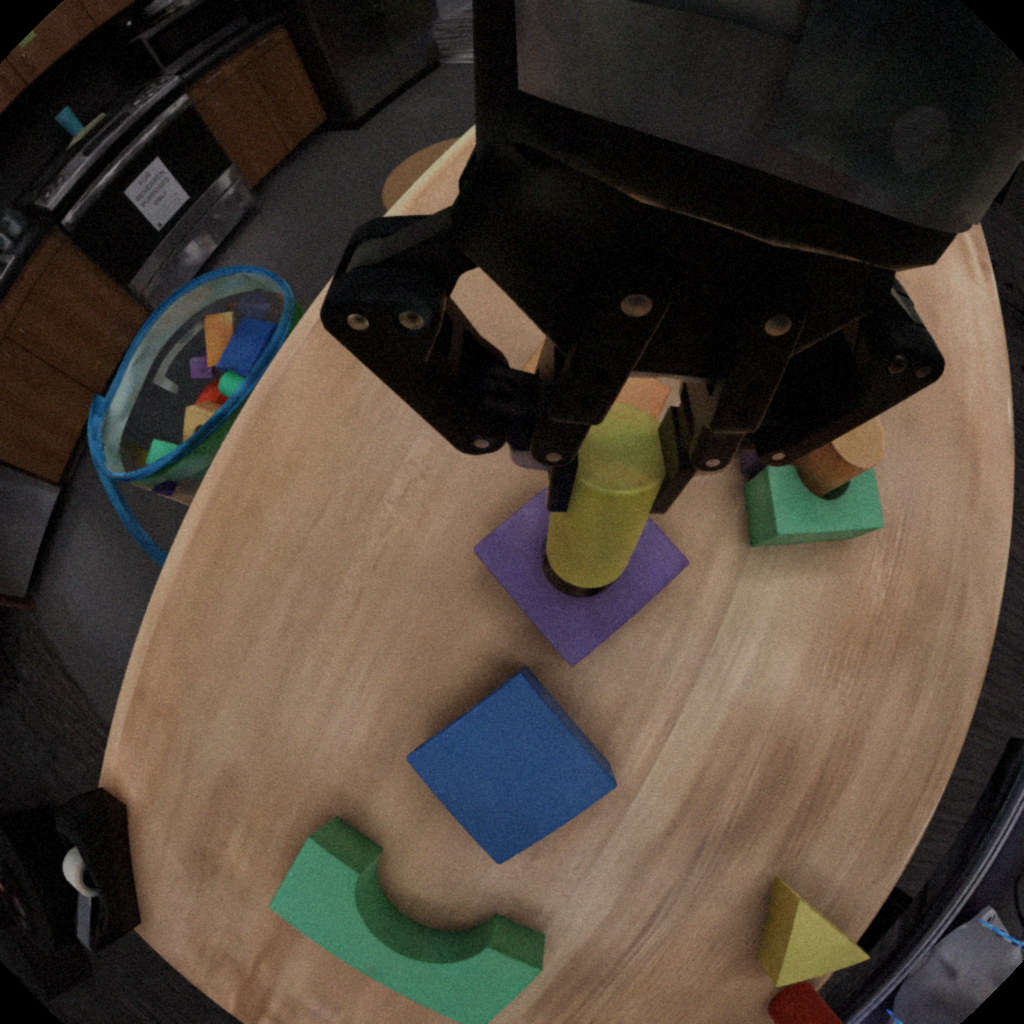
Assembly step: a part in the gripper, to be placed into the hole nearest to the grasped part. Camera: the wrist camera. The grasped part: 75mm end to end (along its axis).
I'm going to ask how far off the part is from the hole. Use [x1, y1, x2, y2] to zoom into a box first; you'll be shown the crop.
[430, 400, 700, 670]
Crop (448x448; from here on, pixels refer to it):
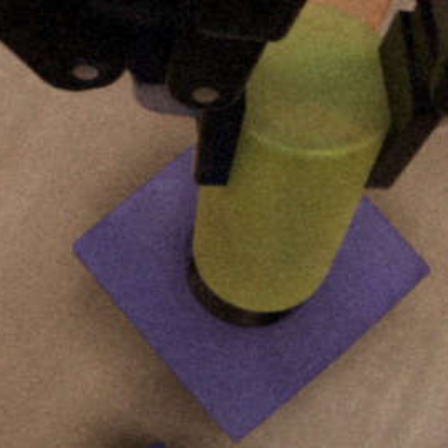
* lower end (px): (261, 248)
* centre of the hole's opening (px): (251, 259)
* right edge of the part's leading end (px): (330, 249)
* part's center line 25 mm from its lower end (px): (274, 202)
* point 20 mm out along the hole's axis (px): (254, 248)
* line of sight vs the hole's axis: 8.5°
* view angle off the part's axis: 28.0°
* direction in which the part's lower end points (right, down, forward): [0.01, 0.52, 0.85]
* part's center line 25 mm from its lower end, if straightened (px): (267, 232)
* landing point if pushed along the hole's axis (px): (260, 254)
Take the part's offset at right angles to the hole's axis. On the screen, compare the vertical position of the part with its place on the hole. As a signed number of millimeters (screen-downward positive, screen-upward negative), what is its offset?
-1.4 mm
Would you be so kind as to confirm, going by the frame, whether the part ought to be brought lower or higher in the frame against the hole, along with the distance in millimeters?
Lower, 1.4 mm
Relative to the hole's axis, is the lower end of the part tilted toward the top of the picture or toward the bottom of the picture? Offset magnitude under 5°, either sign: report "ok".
down
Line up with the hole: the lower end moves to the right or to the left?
left
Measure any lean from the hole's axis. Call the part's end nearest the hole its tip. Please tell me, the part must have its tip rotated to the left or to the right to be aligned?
To the right.
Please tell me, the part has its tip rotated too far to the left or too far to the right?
Too far to the left.
